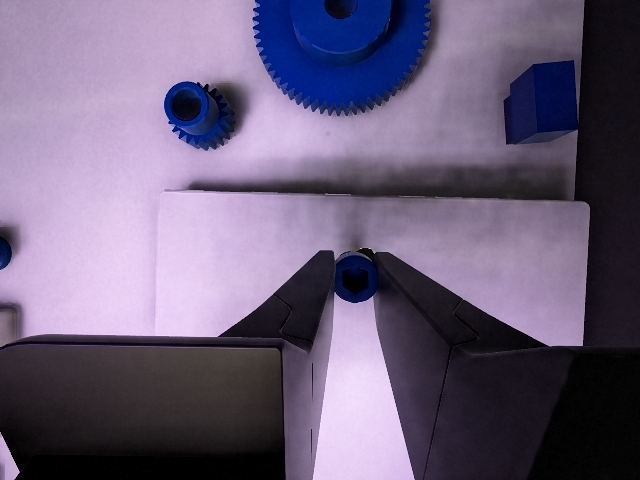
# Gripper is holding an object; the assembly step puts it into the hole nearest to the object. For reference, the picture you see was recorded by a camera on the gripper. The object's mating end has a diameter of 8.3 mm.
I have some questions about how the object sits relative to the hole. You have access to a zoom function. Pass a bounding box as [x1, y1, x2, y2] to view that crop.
[300, 200, 410, 310]
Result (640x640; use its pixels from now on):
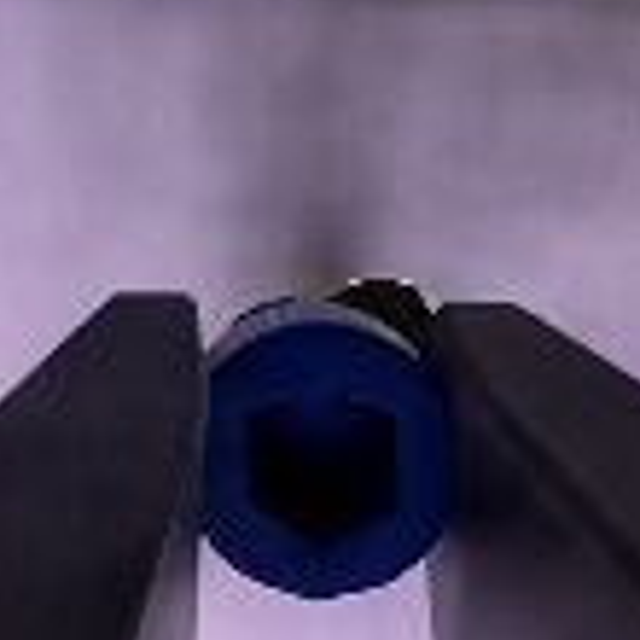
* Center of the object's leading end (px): [285, 369]
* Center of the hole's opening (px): [379, 353]
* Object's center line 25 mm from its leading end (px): [314, 448]
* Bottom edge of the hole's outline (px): [379, 429]
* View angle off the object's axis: 9 degrees
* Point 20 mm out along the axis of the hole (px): [404, 386]
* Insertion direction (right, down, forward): [0.05, -0.03, 1.00]
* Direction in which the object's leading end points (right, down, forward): [0.02, -0.09, 1.00]
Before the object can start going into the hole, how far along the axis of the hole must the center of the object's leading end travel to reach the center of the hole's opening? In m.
Unclear from nearly end-on: about 0.0030 to 0.0180 m. A look from the side would settle it.
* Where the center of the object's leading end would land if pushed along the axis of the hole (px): [283, 361]
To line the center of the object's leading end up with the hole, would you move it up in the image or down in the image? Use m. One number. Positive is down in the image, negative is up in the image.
-0.0005
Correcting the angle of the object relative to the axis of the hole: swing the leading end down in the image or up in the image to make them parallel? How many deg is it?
Down, 3 degrees
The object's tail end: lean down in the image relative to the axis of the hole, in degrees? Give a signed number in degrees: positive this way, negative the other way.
+3
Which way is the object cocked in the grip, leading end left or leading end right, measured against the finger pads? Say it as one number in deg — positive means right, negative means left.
+1
